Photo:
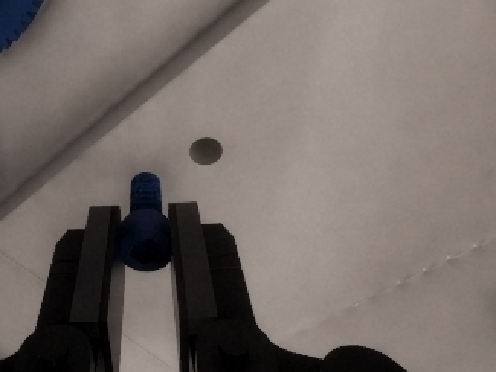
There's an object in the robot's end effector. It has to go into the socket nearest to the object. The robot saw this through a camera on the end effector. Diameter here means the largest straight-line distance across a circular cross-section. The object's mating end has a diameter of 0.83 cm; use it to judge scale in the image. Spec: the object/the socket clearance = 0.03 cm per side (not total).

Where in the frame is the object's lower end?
x=145, y=183
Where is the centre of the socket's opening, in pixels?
x=205, y=151
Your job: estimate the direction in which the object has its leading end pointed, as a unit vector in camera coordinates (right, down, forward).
[0.04, -0.51, 0.86]
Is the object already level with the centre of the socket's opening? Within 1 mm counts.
no
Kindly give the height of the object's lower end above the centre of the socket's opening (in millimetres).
6 mm
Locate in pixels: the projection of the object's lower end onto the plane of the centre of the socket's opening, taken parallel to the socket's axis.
x=146, y=170
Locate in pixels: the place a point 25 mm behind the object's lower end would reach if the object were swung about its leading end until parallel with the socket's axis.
x=143, y=248
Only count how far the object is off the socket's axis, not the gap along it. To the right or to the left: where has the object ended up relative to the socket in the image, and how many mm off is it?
To the left, 17 mm
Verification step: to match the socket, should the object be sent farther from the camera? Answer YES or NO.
NO
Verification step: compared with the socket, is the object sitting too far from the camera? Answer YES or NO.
YES
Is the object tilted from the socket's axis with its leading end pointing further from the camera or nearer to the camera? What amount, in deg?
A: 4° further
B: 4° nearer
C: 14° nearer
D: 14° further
A
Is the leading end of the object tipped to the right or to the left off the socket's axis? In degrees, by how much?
left, 1°
